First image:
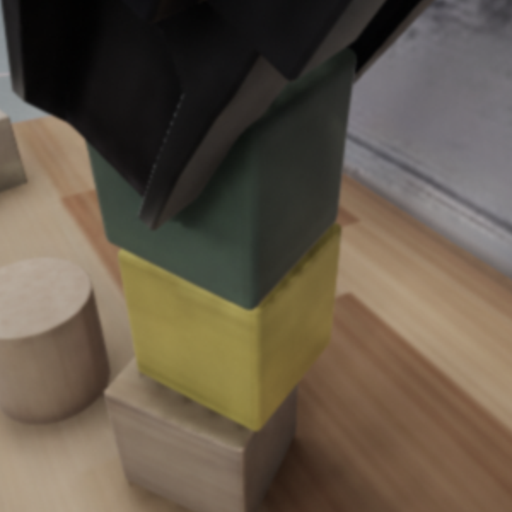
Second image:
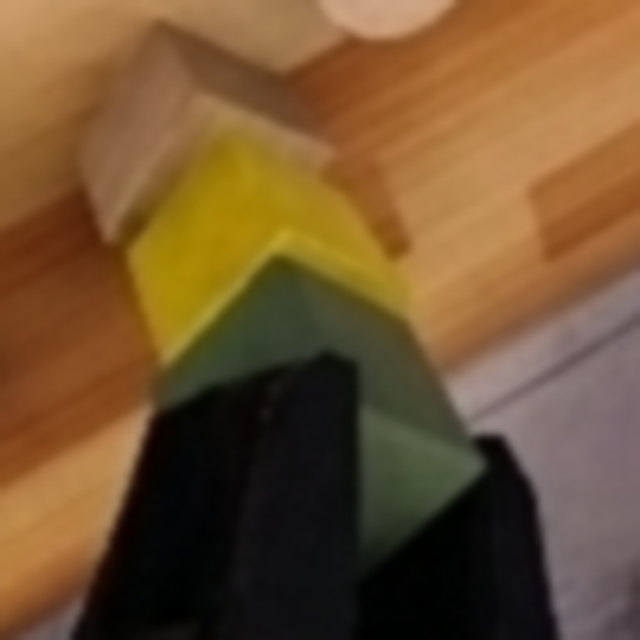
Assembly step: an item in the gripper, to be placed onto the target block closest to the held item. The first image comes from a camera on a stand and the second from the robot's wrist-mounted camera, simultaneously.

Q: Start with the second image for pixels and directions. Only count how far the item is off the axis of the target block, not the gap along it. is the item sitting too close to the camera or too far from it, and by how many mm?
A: too close to the camera, 2.6 mm
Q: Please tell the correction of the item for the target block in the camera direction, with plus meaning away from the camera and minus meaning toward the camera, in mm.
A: +2.6 mm
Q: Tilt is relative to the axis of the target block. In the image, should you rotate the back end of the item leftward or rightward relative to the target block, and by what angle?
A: Rightward, 5°
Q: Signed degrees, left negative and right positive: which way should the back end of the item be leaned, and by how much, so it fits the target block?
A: +5°
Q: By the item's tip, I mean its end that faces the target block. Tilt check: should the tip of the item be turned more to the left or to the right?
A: left
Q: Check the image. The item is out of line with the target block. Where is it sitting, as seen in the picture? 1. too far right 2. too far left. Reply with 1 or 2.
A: 2
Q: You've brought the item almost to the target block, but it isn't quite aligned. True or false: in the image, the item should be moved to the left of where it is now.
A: False
